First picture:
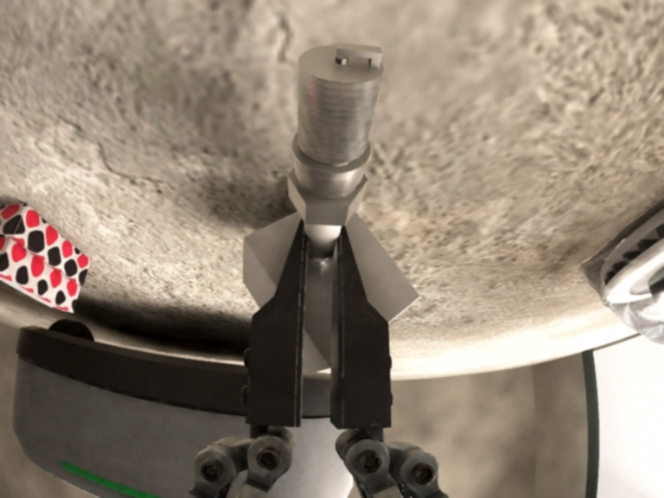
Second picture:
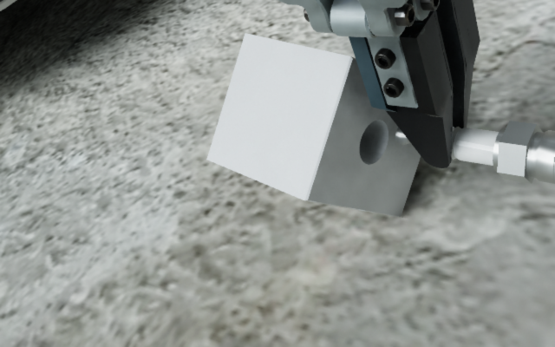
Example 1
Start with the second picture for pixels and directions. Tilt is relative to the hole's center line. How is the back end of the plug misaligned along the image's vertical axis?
Tilted up
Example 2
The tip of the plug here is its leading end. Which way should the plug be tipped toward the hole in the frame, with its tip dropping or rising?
rising
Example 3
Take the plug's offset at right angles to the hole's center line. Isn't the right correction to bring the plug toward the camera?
Yes
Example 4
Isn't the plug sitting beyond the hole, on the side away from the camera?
Yes
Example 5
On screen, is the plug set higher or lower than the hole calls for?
higher
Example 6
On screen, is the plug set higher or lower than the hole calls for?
higher
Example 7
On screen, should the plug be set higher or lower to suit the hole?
lower
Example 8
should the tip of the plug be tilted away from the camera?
yes
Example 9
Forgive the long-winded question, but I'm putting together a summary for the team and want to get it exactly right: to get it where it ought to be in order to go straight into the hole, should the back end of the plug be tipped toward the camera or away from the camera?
Toward
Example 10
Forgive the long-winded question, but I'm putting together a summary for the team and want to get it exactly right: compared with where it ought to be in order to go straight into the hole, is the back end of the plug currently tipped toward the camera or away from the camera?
Away
